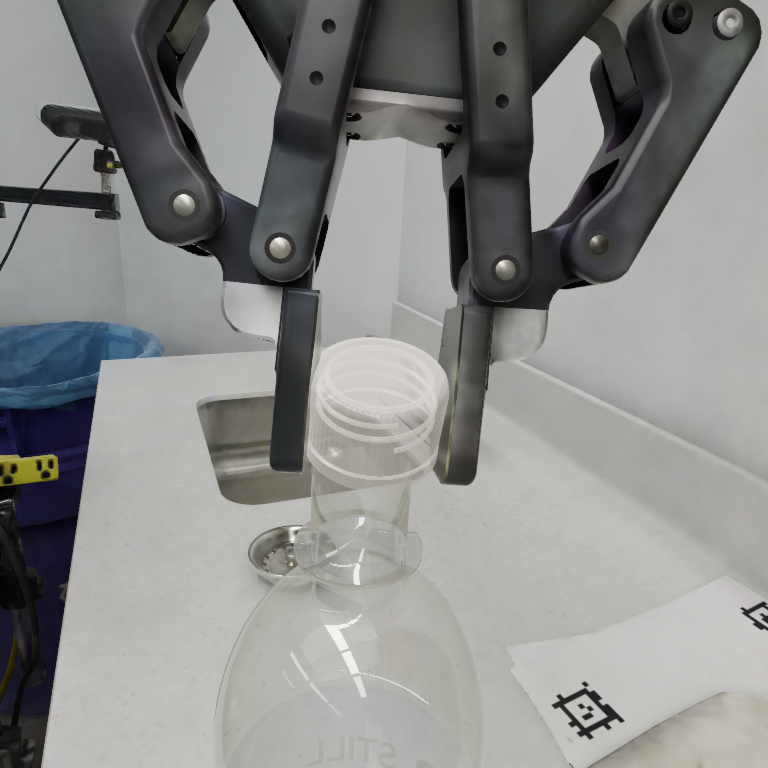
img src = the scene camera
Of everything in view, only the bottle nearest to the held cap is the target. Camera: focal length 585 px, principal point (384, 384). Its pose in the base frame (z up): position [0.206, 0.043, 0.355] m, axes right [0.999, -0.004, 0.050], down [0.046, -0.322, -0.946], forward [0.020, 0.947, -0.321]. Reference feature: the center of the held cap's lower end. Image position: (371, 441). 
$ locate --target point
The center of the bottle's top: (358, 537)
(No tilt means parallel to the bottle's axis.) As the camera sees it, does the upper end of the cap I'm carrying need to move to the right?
No
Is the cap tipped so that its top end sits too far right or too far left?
right
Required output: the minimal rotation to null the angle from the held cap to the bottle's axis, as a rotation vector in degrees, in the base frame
[-17, -3, 0]
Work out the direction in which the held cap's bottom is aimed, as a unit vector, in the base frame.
[-0.06, 0.30, -0.95]
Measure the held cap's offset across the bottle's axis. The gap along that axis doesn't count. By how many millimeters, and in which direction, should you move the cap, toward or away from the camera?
0.7 mm toward the camera
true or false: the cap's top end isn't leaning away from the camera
true
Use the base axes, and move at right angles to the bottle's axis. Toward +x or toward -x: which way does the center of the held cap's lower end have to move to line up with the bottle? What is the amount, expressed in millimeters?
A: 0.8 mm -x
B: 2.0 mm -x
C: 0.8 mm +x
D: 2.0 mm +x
B
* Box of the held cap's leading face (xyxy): [303, 400, 438, 491]
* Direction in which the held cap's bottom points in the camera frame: [-0.11, 0.80, 0.59]
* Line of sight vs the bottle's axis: 56°
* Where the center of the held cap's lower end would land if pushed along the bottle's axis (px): (367, 536)
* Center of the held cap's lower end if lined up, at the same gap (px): (362, 442)
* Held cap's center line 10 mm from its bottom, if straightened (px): (373, 401)
